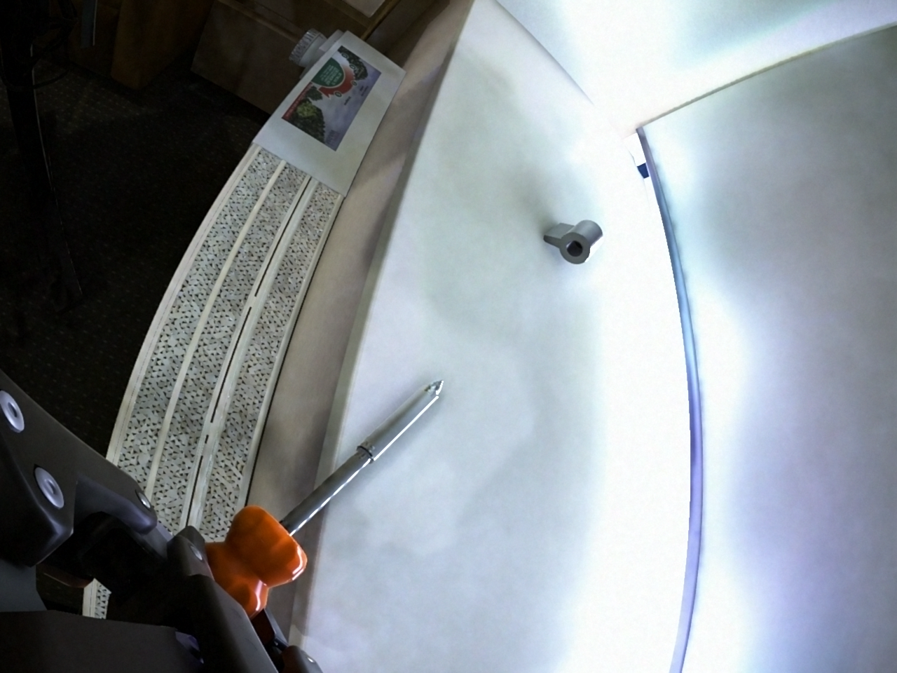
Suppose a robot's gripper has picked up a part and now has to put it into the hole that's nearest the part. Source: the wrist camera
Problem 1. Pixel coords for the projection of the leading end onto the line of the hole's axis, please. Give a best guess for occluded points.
(448, 373)
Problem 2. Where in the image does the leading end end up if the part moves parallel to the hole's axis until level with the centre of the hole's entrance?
(569, 254)
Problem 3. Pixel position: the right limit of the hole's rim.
(582, 250)
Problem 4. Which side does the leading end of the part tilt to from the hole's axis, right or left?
left
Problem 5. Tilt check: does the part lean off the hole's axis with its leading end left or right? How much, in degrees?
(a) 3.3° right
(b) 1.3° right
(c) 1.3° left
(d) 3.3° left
d
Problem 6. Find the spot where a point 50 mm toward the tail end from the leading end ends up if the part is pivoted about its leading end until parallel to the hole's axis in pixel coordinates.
(372, 447)
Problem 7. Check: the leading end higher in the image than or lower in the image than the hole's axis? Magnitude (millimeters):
lower, 6 mm
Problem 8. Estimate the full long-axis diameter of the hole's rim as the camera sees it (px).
17 px
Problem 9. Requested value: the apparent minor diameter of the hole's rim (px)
15 px
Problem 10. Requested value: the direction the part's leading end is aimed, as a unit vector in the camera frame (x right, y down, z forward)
[0.51, -0.44, 0.74]
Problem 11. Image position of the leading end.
(442, 380)
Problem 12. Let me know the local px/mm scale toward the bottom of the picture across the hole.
1.1
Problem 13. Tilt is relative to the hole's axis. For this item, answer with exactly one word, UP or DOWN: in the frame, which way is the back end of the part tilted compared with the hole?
UP
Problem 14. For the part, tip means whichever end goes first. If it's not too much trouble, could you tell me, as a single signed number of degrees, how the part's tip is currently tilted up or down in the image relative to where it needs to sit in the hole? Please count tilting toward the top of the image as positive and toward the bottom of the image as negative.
-4.8°
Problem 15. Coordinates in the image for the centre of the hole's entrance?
(574, 248)
